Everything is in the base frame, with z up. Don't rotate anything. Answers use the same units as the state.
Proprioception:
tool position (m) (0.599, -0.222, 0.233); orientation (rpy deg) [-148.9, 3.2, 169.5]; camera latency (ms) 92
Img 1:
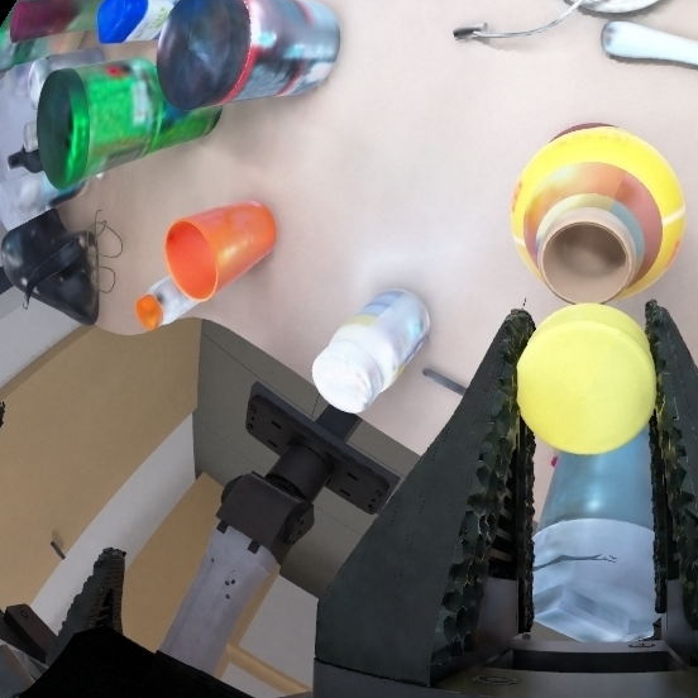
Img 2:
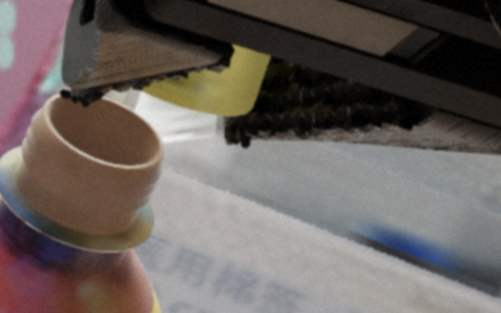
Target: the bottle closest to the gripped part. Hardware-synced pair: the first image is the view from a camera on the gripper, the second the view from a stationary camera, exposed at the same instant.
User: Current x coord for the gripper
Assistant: 0.599
